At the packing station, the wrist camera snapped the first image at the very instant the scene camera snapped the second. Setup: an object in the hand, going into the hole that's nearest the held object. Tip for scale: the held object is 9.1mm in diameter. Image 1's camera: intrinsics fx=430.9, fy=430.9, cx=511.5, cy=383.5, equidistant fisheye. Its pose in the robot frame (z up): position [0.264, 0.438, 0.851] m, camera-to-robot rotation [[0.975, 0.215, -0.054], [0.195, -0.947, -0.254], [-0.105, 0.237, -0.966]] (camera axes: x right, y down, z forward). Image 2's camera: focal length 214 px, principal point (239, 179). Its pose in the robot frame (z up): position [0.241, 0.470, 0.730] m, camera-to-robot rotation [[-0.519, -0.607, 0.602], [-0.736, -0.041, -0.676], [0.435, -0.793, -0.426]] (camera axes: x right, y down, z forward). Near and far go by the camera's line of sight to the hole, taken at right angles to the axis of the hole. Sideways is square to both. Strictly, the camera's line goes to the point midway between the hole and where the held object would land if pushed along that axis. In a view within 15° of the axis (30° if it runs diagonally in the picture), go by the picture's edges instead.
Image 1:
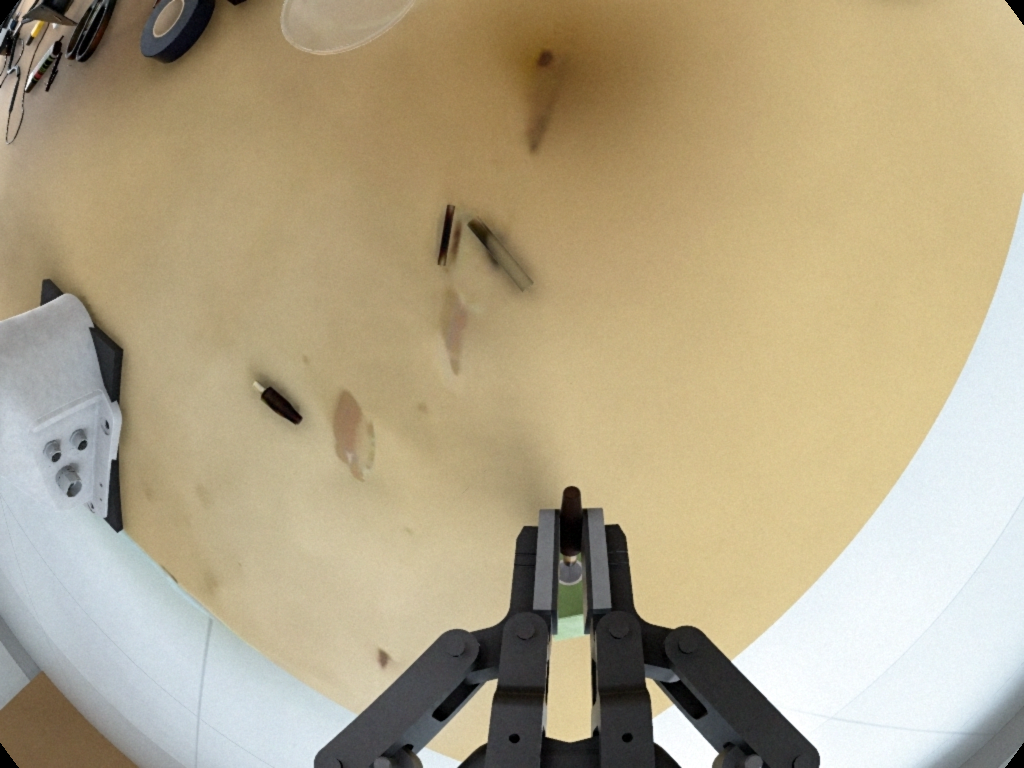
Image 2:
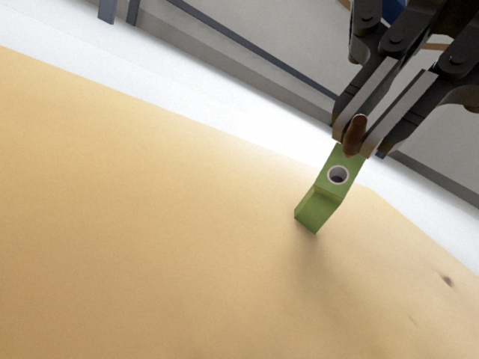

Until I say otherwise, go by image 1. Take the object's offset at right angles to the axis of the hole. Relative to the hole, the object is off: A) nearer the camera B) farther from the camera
A
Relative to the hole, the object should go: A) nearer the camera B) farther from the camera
B
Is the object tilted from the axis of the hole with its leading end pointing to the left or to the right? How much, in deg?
left, 0.1°
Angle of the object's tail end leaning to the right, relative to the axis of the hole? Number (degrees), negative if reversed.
+0.1
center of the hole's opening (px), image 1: (568, 571)
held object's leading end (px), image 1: (569, 561)
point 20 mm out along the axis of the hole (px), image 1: (569, 549)
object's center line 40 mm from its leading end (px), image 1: (571, 498)
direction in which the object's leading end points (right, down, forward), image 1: [0.09, 0.80, 0.60]
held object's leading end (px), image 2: (349, 154)
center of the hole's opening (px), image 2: (337, 174)
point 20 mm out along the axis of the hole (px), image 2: (339, 166)
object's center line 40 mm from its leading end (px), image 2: (358, 123)
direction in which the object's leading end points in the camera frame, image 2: [0.37, 0.21, 0.91]
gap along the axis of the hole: 24 mm
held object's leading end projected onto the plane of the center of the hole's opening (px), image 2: (345, 165)
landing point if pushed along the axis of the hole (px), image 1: (568, 587)
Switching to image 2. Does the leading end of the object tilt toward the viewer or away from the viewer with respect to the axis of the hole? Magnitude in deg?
away, 0.7°
